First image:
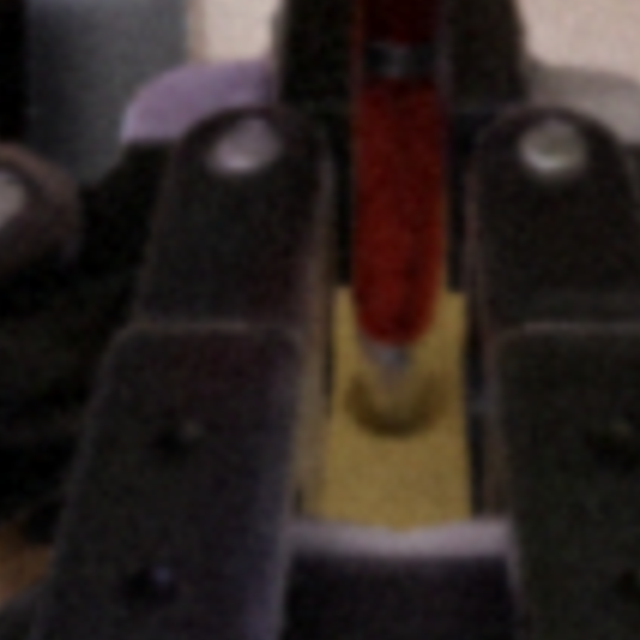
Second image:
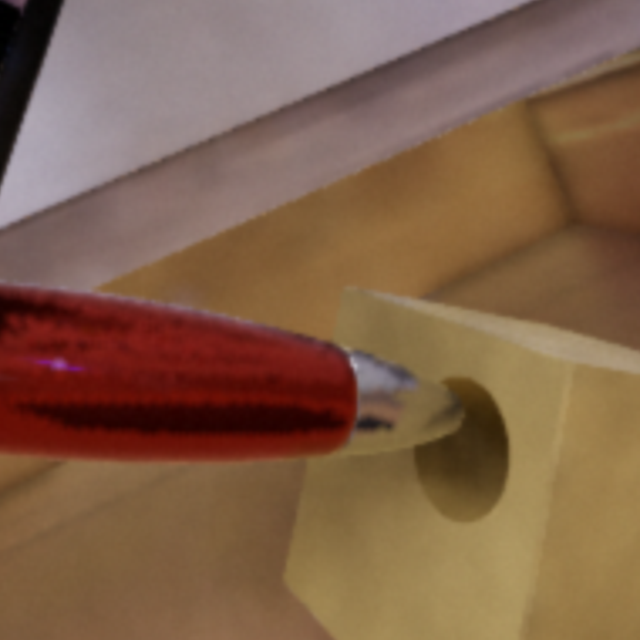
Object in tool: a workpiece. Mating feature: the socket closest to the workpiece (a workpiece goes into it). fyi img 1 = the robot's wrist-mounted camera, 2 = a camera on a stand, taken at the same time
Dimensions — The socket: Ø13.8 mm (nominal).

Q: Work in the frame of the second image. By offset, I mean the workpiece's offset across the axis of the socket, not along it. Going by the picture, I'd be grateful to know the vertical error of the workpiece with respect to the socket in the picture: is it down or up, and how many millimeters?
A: Up, 3 mm
